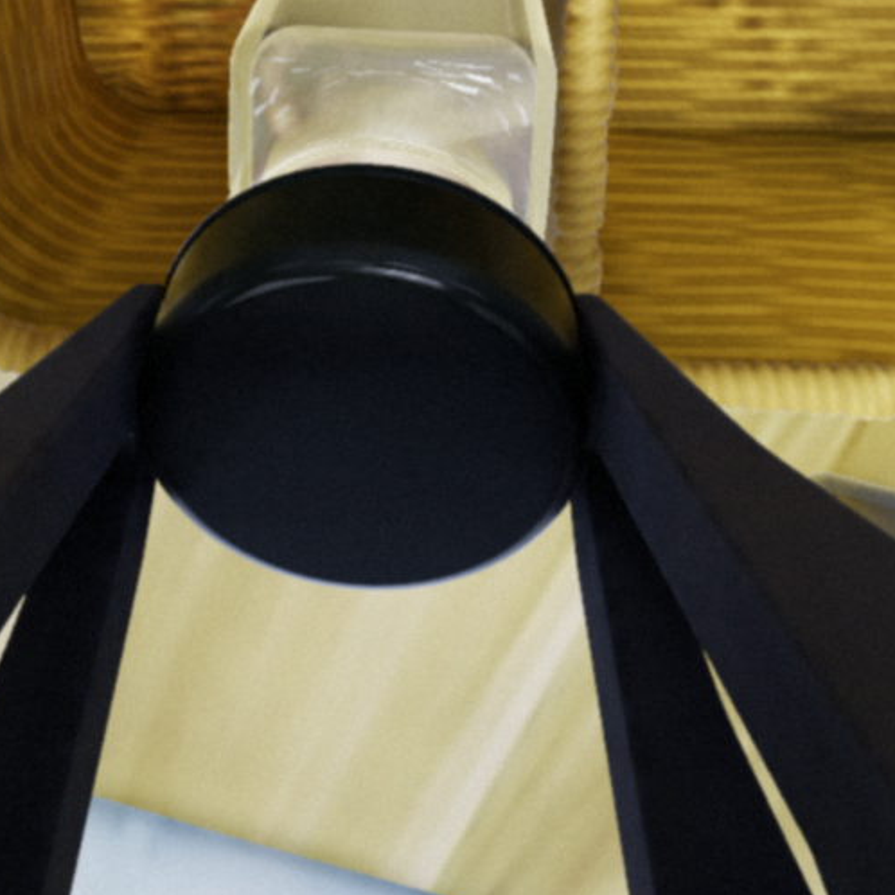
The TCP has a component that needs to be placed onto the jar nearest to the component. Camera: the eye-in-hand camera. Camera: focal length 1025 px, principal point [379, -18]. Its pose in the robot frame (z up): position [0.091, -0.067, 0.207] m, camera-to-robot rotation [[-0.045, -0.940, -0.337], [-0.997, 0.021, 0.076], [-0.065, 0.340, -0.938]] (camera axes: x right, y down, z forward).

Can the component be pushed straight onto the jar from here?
Not yet. Tilt the component's back end 4 deg closer to the camera, pivoting on its leading end. Then push it straight on.
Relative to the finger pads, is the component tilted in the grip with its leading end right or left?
right
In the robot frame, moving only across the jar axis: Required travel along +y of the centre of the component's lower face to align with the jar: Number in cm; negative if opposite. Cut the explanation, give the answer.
0.0
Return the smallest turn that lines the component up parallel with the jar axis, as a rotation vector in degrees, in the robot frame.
[0, 4, 0]
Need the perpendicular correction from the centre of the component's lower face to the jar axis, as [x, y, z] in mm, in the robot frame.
[0.2, -0.2, 0.0]
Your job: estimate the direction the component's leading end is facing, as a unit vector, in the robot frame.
[0.07, -0.01, -1.00]
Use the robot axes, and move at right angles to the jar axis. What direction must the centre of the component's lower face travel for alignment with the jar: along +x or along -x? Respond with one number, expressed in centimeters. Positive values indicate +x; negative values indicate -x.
0.0
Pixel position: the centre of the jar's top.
[377, 279]
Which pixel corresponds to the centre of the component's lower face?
[369, 337]
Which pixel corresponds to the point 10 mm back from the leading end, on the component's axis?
[361, 413]
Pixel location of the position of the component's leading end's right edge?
[579, 362]
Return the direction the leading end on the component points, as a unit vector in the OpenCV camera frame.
[0.07, -0.41, 0.91]
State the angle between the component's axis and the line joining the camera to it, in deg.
43
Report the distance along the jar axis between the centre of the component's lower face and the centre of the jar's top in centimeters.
1.0 cm
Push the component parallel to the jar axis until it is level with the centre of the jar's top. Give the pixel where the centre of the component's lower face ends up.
[375, 281]
